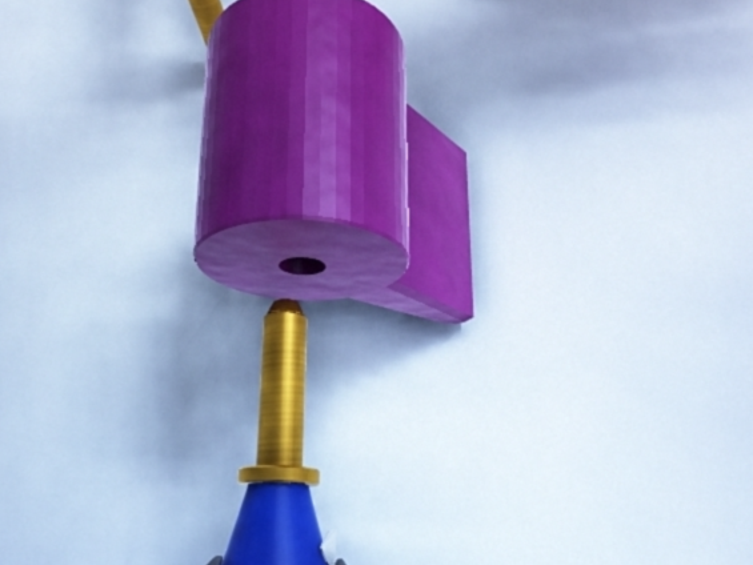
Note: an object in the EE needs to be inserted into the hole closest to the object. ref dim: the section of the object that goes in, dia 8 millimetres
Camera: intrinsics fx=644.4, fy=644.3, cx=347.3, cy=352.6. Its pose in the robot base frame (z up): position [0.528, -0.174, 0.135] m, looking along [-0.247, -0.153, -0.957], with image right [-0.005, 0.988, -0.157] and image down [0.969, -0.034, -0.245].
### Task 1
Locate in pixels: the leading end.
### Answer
x=286, y=302
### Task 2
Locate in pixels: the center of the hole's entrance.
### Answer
x=302, y=266
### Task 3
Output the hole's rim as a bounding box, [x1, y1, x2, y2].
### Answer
[278, 257, 325, 275]
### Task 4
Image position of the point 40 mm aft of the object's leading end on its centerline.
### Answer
x=277, y=527
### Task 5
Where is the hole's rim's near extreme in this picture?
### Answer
x=302, y=257
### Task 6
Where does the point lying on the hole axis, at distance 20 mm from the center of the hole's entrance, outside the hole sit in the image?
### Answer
x=299, y=372
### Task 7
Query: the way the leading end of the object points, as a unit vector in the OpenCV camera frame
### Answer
[0.01, -0.96, 0.27]
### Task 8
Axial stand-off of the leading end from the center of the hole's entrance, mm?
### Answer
6.5 mm
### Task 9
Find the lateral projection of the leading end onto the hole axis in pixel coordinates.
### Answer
x=301, y=299
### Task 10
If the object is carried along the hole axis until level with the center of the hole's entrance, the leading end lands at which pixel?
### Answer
x=287, y=269
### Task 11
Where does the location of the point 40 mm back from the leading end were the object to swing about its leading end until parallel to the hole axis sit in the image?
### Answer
x=279, y=527
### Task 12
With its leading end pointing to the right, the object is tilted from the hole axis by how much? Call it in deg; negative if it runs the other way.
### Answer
1
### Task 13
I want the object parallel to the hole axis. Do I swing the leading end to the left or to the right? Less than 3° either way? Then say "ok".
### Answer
ok
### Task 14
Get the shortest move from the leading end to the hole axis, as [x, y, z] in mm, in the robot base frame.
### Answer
[0.0, 3.1, 1.0]
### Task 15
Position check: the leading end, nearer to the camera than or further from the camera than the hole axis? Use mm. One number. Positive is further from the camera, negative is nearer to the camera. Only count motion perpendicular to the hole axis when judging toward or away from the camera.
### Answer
1.7
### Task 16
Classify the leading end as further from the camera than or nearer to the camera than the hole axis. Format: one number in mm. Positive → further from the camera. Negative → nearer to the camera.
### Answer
1.7
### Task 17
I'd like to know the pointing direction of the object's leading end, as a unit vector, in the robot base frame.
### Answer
[-1.00, 0.00, -0.03]
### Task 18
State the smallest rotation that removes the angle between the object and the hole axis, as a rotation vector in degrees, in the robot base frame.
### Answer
[0, 2, 0]
